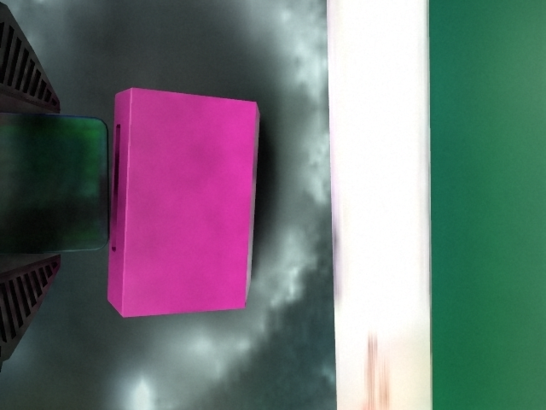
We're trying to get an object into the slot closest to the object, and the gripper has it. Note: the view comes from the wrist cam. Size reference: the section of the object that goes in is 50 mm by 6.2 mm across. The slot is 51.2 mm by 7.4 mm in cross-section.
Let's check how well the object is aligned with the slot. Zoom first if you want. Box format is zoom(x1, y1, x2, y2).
zoom(0, 30, 250, 280)
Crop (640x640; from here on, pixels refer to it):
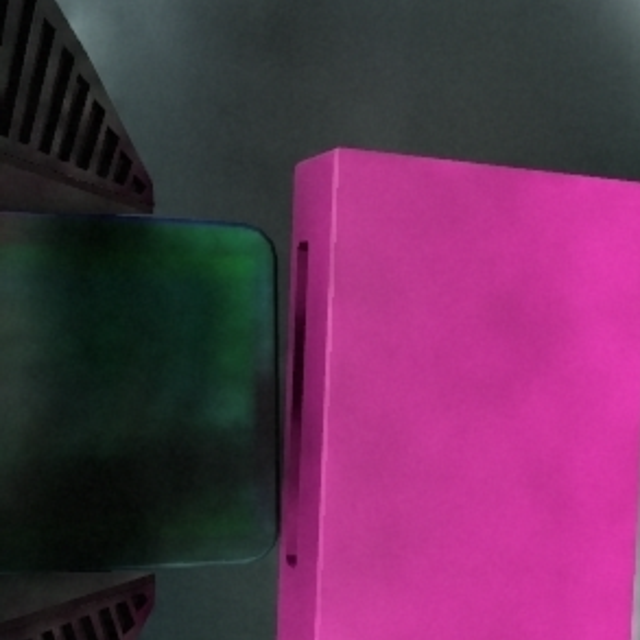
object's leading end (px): (274, 394)
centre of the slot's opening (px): (296, 405)
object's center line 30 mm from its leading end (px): (56, 393)
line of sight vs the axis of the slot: 77°
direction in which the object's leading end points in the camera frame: [0.87, -0.01, 0.49]
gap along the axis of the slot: 5.3 mm
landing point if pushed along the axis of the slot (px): (310, 395)
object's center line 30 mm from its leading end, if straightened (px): (56, 386)
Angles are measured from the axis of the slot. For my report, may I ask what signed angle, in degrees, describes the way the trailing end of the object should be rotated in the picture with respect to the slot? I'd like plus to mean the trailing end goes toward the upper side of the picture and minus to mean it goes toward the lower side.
+2°
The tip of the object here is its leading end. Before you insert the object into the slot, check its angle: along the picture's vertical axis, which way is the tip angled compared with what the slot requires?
Up
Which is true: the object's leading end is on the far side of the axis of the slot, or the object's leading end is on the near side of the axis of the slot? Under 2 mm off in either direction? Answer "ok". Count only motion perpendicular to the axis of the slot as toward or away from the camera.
near side
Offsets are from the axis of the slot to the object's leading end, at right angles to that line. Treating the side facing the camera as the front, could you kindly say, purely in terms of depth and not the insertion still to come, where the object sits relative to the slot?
In front of it
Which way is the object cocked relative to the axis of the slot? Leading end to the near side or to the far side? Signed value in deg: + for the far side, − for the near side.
1
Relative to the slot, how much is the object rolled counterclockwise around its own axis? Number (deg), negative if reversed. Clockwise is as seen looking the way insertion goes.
3
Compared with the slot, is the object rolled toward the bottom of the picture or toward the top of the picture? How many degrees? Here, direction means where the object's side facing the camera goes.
up, 3°
